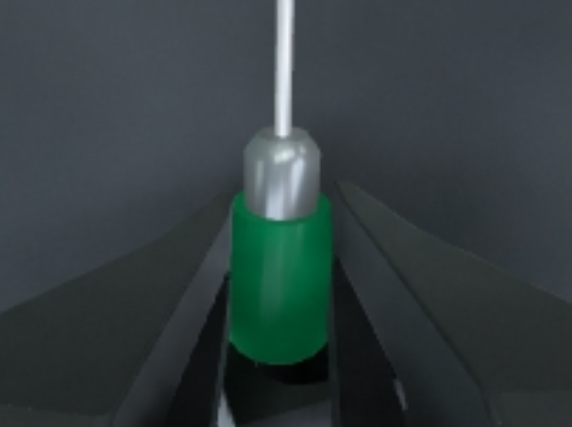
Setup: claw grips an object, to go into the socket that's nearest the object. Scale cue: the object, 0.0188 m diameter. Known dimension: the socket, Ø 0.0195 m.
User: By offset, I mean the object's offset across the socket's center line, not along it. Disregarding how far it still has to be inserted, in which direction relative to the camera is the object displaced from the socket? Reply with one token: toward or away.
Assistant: away
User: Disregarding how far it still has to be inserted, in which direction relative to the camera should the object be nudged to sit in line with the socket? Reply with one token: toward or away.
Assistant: toward
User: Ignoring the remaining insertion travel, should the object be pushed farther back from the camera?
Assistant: No.
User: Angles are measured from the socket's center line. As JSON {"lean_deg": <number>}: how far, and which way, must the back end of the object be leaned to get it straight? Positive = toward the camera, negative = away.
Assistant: {"lean_deg": -3}
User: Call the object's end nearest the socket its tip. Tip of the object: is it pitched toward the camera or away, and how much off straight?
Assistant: Away, 3°
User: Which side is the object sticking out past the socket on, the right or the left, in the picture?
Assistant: left
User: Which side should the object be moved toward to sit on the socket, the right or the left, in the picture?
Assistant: right
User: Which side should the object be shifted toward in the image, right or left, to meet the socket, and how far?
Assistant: Right, 5 mm
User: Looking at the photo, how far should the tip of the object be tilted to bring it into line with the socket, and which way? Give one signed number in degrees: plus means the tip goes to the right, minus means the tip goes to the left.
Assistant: 8°
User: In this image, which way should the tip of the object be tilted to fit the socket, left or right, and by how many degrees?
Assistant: Right, 8 degrees
